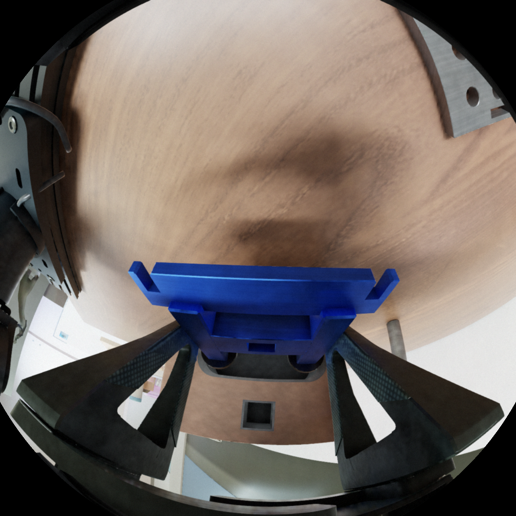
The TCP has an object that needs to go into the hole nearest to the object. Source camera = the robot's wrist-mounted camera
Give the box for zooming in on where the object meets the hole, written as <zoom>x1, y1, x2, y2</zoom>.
<zoom>160, 240, 370, 450</zoom>
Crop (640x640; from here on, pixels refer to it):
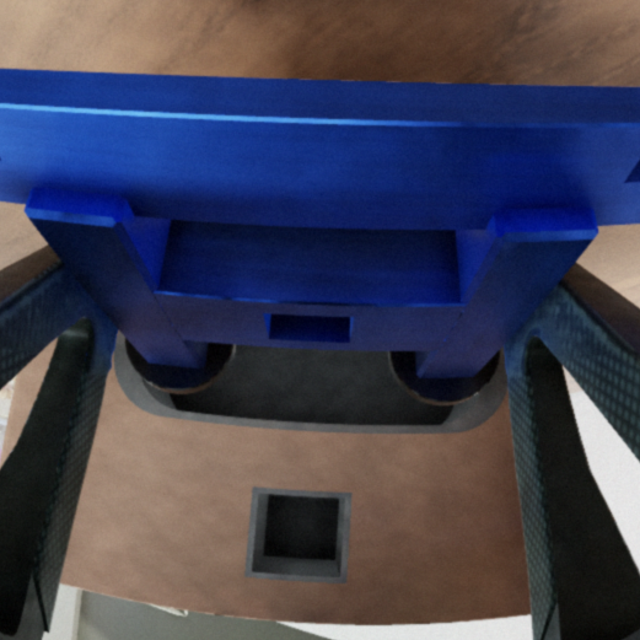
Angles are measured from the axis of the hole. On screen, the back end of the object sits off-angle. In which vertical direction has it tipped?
Up
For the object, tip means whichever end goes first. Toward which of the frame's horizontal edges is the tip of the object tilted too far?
Toward the bottom edge
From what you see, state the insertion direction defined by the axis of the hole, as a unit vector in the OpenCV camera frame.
[0.02, 0.64, 0.77]
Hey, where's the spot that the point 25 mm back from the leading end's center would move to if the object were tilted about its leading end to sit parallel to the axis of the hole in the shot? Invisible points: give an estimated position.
(311, 320)
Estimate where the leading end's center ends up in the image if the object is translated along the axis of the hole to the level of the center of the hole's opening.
(311, 365)
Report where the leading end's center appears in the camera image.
(311, 352)
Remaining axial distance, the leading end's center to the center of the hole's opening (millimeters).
Hard to tell when looking along the axis: roughly 7 to 22 mm. A side view would help.
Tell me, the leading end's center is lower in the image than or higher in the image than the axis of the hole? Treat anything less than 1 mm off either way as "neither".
neither
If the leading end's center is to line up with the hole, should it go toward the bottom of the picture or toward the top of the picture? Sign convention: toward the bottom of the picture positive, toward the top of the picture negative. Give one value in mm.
+0.6
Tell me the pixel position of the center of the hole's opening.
(310, 367)
